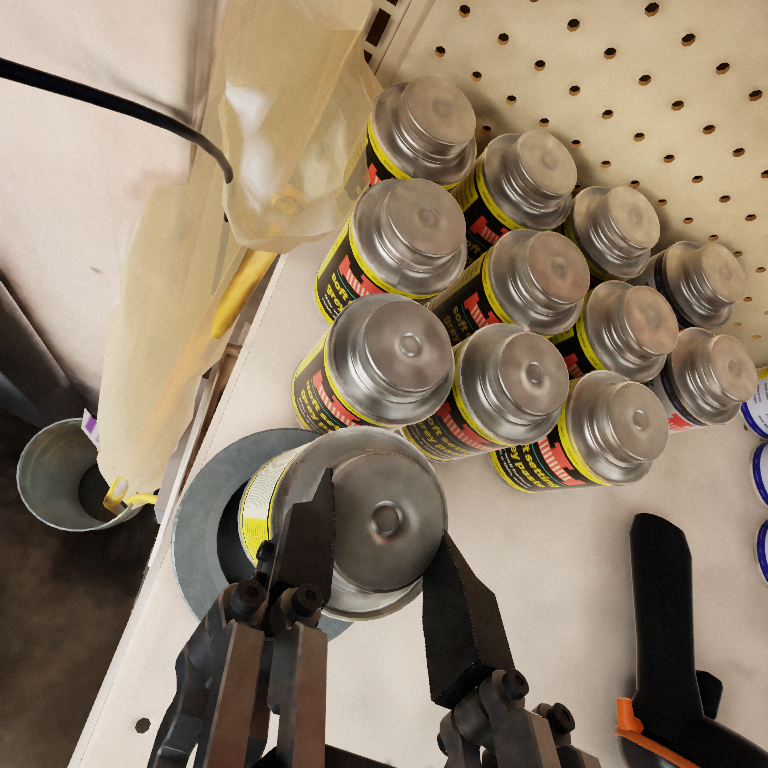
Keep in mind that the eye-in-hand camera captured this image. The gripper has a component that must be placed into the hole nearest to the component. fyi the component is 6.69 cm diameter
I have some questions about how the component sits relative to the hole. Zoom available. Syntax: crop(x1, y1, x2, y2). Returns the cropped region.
crop(160, 340, 470, 650)
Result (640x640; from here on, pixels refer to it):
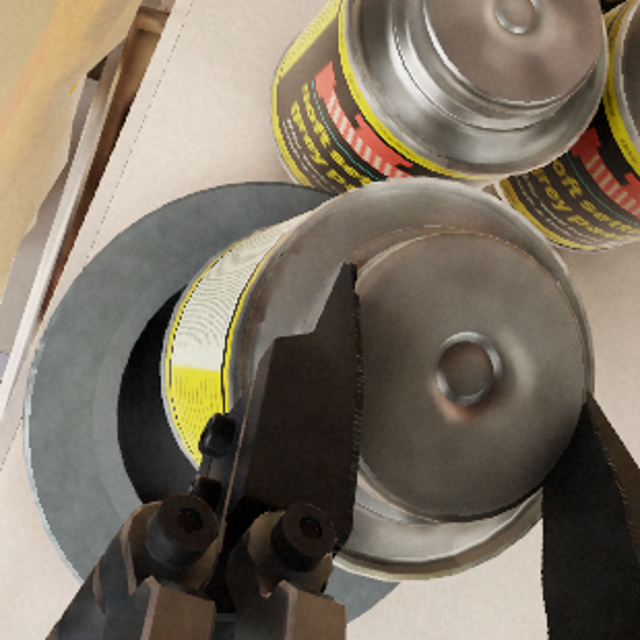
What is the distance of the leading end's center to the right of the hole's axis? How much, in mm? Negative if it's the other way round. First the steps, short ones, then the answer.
Leading end at (303, 361), hole at (268, 403)
Gap along the axis ≈ 3.2 mm
Pushed straight in, it lands at (300, 362)
Its miss has a component of 30.1 px to the right
Scale that way ≈ 4.11 px/mm
Offset = 30.1 / 4.11 = 7.3 mm
So: 7.3
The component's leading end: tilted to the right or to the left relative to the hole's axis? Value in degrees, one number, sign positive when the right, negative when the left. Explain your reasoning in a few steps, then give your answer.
Leading end at (303, 361)
50 mm back along its center line: (369, 366)
If it were straight, that would be at (367, 356)
The difference has a component of 2.7 px to the right
At about 4.85 px/mm, that's 2.7 / 4.85 = 0.6 mm
Its tail end leans asin(0.6 / 50) = 1° that way, so its leading end points to the left
So: -1
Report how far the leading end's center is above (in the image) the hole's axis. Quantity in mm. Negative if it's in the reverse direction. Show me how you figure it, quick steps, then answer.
Leading end at (303, 361), hole at (268, 403)
Gap along the axis ≈ 3.2 mm
Pushed straight in, it lands at (300, 362)
Its miss has a component of 41.6 px toward the top of the picture
Scale that way ≈ 4.33 px/mm
Offset = 41.6 / 4.33 = 9.6 mm
So: 9.6
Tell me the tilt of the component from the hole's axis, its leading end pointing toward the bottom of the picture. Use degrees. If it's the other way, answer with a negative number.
-2
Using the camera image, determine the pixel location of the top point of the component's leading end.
(310, 221)
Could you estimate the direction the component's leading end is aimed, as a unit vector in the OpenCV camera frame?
[-0.40, 0.21, 0.89]
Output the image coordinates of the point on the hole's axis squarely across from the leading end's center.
(271, 403)
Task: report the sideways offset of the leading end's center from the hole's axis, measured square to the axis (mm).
12.1
